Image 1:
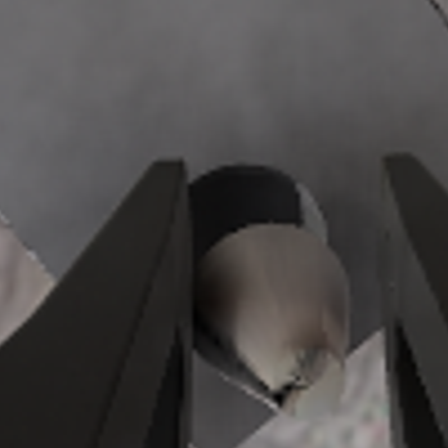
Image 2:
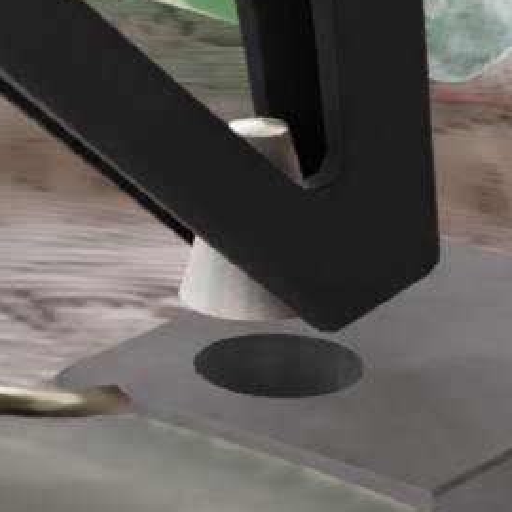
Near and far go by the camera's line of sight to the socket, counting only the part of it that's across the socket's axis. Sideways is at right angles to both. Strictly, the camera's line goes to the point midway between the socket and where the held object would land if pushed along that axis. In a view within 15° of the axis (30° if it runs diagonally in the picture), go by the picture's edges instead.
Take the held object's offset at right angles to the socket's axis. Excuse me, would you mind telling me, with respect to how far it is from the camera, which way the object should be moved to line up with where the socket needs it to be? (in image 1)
Nearer the camera
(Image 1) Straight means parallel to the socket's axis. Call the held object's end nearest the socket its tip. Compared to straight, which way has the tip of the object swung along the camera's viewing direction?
Toward the camera
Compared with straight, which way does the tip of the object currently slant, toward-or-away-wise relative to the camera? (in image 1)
Toward the camera
